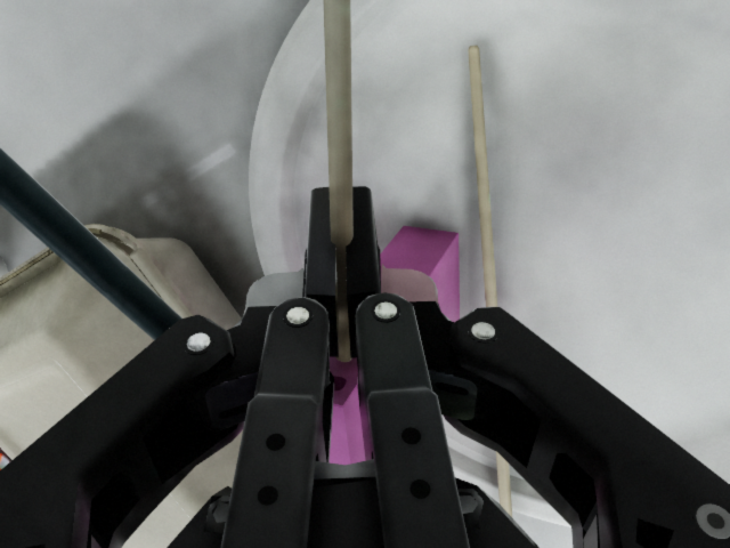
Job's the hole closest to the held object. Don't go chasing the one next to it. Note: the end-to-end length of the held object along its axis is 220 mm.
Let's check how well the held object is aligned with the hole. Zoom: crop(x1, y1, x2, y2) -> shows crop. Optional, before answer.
crop(260, 250, 430, 420)
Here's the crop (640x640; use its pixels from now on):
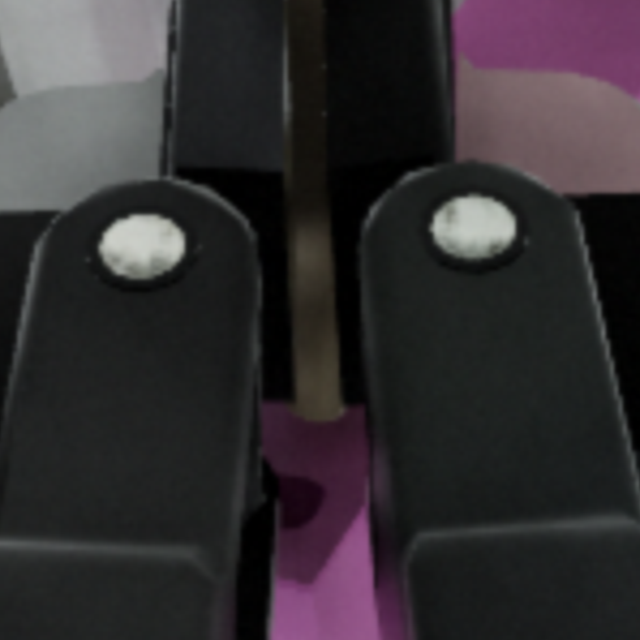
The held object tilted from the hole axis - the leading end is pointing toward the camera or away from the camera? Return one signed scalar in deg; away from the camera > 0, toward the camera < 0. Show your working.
If it were straight, the held object would be seen about 52° from end-on
It's seen about 39° from end-on
Its rear end leans 52 - 39 = 13° toward the camera, so its leading end points away from the camera
=> 13
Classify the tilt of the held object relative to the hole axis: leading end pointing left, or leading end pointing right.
left
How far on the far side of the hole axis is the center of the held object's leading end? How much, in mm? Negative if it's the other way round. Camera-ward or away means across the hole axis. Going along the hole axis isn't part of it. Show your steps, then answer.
Leading end at (317, 399), hole at (282, 501)
Gap along the axis ≈ 1.2 mm
Pushed straight in, it lands at (319, 411)
Its miss has a component of 83.7 px away from the camera
Scale that way ≈ 9.23 px/mm
Offset = 83.7 / 9.23 = 9.1 mm
=> 9.1
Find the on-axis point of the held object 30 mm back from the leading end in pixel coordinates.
(311, 91)
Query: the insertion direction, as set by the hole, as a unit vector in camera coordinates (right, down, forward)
[0.08, 0.85, 0.52]
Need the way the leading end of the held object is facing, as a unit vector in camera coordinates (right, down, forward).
[-0.01, 0.72, 0.69]
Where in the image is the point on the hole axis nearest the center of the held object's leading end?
(281, 488)
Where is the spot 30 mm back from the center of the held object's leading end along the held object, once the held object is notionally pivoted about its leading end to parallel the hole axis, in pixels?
(271, 32)
